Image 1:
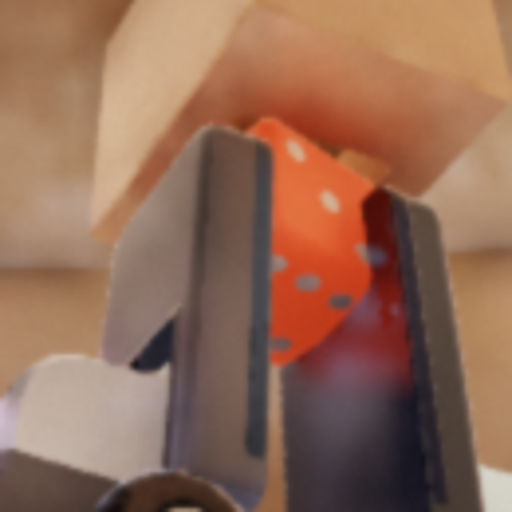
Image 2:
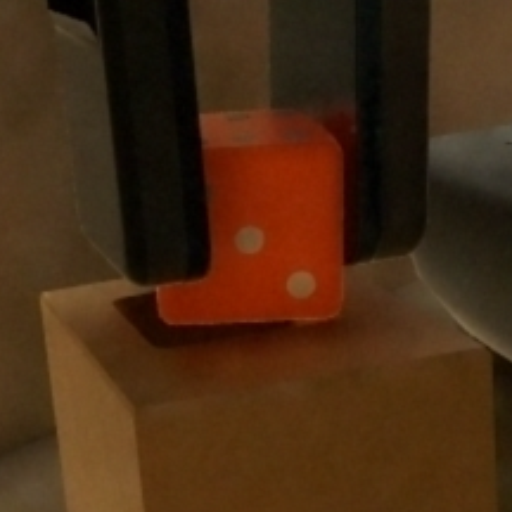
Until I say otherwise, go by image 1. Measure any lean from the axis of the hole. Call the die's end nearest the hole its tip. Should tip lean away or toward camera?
toward

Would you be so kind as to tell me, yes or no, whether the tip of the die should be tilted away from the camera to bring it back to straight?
No

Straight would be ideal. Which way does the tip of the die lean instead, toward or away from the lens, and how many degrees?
Away from the lens, 5.1°

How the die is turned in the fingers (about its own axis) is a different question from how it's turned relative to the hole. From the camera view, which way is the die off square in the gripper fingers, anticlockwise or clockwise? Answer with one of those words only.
clockwise

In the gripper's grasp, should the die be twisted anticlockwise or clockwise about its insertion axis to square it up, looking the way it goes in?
Anticlockwise

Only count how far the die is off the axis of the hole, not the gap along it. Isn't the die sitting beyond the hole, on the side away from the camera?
No

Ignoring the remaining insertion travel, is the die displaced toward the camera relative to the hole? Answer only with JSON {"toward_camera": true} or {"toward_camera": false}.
{"toward_camera": true}

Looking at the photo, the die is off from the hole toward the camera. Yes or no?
Yes

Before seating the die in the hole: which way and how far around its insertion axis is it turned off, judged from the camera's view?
clockwise 14.2°
